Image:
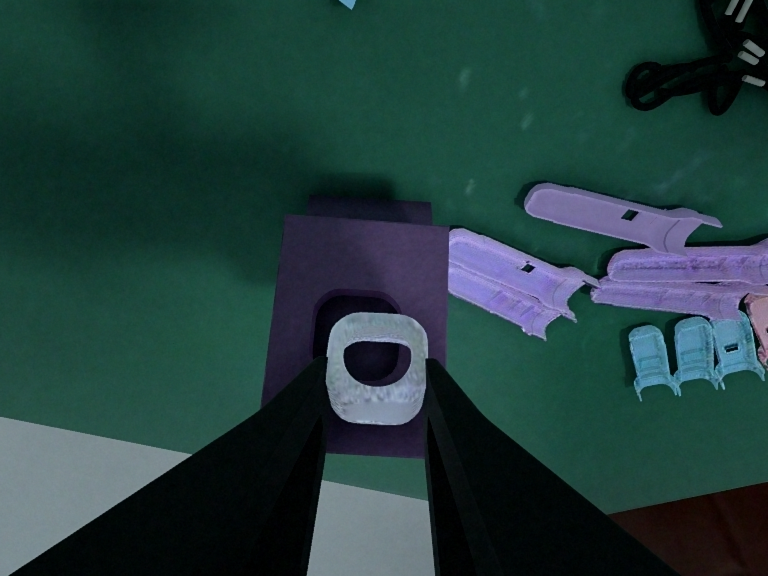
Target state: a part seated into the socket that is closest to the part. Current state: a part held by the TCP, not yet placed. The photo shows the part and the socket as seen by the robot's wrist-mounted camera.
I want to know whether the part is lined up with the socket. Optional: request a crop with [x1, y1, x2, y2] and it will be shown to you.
[240, 230, 530, 520]
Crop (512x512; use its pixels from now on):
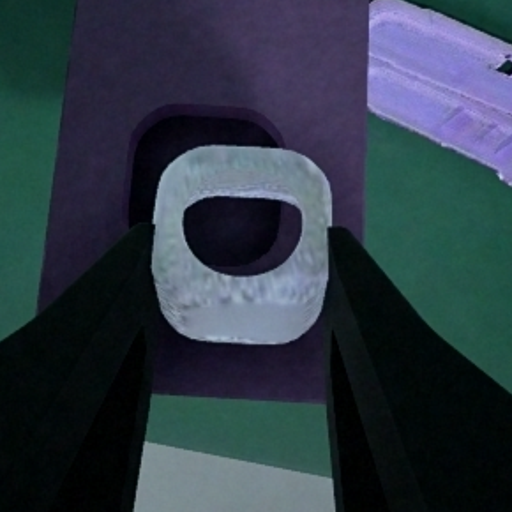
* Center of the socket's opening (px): (205, 182)
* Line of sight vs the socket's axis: 9°
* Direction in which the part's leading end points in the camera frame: [-0.02, 0.59, 0.81]
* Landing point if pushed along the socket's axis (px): (240, 265)
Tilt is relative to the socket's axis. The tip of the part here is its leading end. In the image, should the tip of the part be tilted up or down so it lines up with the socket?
up
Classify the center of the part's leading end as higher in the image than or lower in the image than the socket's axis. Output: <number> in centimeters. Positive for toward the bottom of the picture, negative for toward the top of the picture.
+1.5
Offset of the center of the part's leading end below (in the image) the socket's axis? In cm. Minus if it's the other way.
+1.5
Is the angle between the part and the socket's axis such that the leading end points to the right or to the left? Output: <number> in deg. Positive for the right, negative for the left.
+1
